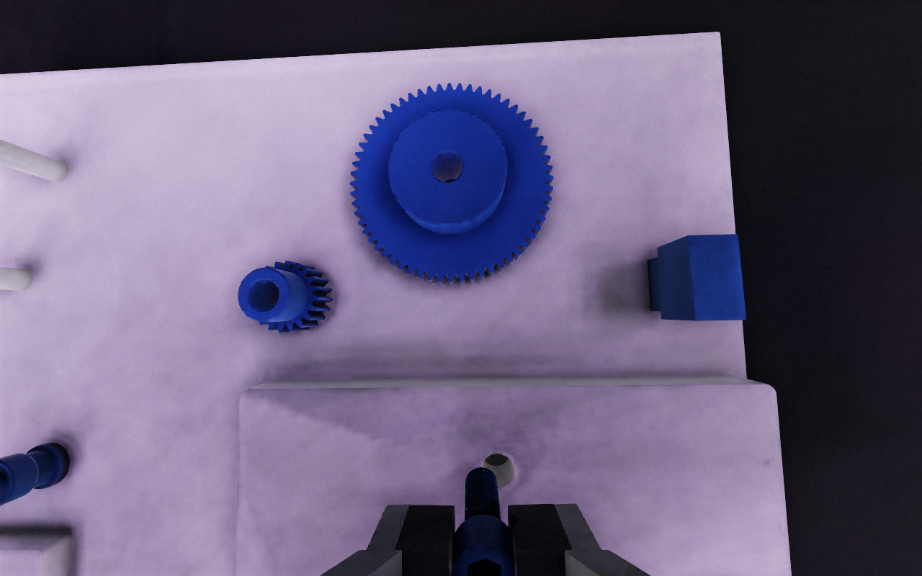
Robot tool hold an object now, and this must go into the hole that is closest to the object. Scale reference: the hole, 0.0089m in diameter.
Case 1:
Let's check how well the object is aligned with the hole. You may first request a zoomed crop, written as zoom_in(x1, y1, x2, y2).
zoom_in(380, 376, 580, 576)
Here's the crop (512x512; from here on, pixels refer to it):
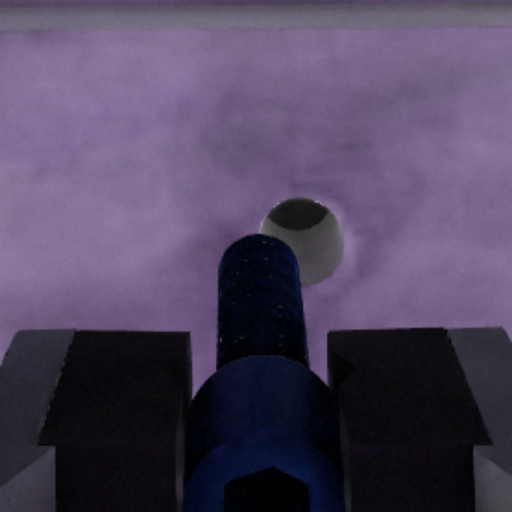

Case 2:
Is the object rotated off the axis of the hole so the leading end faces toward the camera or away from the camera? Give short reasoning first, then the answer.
If it were straight, the object would be seen about 24° from end-on
It's seen about 35° from end-on
Its tail end leans 35 - 24 = 11° away from the camera, so its leading end points toward the camera
Answer: Toward

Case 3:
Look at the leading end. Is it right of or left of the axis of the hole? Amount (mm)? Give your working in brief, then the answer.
Leading end at (258, 267), hole at (301, 242)
Gap along the axis ≈ 5.1 mm
Pushed straight in, it lands at (258, 245)
Its miss has a component of 43.0 px left
Scale that way ≈ 9.29 px/mm
Offset = 43.0 / 9.29 = 4.6 mm
Answer: Left, 4.6 mm

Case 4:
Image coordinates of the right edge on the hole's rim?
(343, 240)

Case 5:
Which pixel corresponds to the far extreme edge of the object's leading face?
(260, 305)

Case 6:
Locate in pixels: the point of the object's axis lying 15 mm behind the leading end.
(261, 380)

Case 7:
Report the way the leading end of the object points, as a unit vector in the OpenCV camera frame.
[0.04, -0.11, 0.99]

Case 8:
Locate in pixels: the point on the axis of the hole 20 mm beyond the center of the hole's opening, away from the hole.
(312, 345)
